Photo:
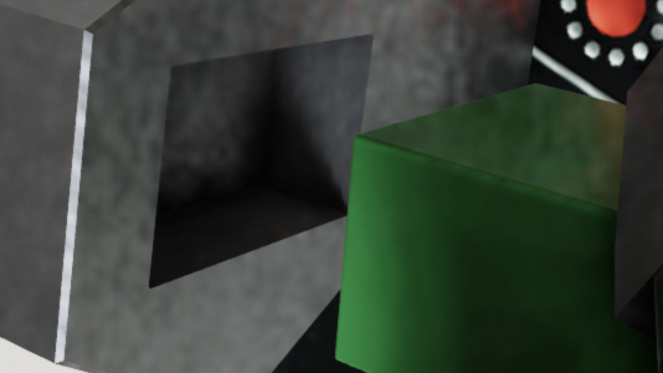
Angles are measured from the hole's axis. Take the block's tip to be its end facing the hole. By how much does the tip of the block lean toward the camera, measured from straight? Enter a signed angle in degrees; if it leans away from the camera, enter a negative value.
-3°

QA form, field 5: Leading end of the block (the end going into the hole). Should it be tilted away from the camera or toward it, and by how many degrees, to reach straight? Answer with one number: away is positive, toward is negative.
-3°

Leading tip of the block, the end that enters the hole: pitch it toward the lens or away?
Toward the lens

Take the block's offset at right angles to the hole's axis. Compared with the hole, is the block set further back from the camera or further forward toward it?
Further back

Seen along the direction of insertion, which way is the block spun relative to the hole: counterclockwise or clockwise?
It's spun counterclockwise.

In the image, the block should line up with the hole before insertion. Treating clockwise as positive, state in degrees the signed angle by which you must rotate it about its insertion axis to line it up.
+2°
